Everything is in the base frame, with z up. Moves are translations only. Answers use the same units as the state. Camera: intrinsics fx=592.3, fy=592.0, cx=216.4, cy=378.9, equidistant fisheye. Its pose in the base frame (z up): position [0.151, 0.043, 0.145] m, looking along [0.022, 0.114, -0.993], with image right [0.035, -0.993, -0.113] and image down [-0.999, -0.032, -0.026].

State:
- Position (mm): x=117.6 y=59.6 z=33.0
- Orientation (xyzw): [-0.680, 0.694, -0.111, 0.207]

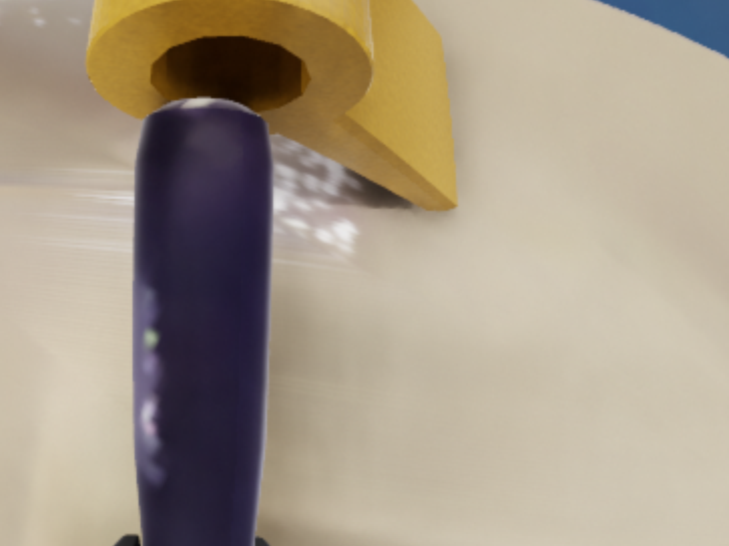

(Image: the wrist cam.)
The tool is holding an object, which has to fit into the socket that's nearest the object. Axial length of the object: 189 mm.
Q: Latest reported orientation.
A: [-0.680, 0.694, -0.111, 0.207]
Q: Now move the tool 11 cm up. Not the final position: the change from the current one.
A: x=0.0 y=0.0 z=110.0
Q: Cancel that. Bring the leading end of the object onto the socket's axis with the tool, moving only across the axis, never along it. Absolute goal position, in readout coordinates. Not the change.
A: x=117.6 y=55.4 z=38.4
